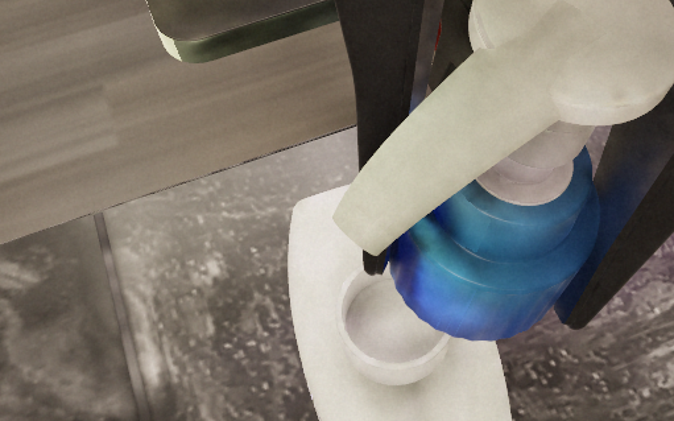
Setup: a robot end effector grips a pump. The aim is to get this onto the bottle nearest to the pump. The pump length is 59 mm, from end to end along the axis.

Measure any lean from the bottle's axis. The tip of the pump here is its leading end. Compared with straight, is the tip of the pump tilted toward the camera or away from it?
The tip is tilted 3° toward the camera.

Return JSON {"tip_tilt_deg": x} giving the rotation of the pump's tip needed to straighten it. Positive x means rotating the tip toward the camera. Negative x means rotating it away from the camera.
{"tip_tilt_deg": -3}

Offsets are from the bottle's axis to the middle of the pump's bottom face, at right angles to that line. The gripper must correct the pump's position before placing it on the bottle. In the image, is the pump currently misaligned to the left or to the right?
To the right

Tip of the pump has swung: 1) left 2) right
1

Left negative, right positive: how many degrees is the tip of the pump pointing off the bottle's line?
-4°
